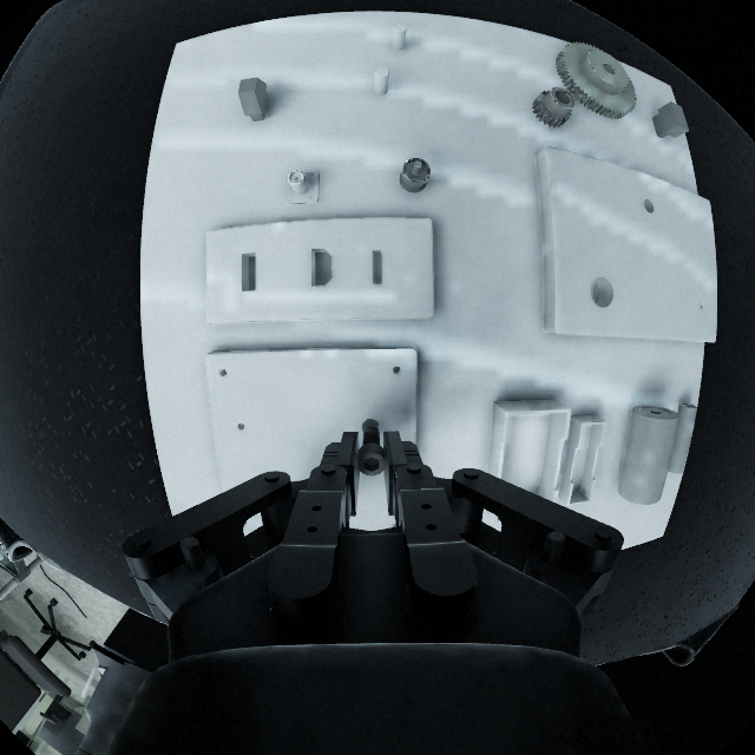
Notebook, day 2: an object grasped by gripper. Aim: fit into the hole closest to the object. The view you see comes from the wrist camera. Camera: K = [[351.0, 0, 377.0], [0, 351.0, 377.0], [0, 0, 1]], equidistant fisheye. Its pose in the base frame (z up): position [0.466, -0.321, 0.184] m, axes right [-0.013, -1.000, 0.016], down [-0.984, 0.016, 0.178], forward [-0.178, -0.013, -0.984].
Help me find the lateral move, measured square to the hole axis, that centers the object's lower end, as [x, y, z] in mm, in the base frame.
[2.0, 0.2, 0.0]
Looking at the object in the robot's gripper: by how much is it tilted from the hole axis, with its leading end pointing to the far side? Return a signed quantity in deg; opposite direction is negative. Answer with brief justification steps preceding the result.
Leading end at (371, 433)
20 mm back along its center line: (371, 454)
If it were straight, that would be at (371, 447)
The difference has a component of 7.0 px to the far side
At about 2.04 px/mm, that's 7.0 / 2.04 = 3.4 mm
Its tail end leans asin(3.4 / 20) = 10° that way, so its leading end points to the near side
So: -10
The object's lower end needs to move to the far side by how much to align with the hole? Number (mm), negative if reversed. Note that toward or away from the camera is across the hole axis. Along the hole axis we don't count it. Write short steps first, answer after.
Leading end at (371, 433), hole at (370, 427)
Gap along the axis ≈ 3.3 mm
Pushed straight in, it lands at (371, 430)
Its miss has a component of 3.6 px to the far side
Scale that way ≈ 1.85 px/mm
Offset = 3.6 / 1.85 = 1.9 mm
So: -1.9
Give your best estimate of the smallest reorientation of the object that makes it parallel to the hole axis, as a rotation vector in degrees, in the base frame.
[0, 10, 0]
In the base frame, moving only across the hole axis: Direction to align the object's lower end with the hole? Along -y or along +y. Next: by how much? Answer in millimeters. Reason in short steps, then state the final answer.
Move right ≈ -0.3 mm, along [-0.02, -1.00, 0.00]
Move to the far side ≈ -2.0 mm, along [-1.00, 0.02, 0.00]
y: -0.3 × -1.0 + -2.0 × 0.02 = 0.3 mm
So: 0.3 mm +y
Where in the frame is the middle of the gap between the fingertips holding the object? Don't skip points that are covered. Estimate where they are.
(371, 457)
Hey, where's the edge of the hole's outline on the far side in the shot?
(370, 435)
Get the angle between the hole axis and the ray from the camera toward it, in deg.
18
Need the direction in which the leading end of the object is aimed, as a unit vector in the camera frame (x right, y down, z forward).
[-0.02, -0.34, 0.94]
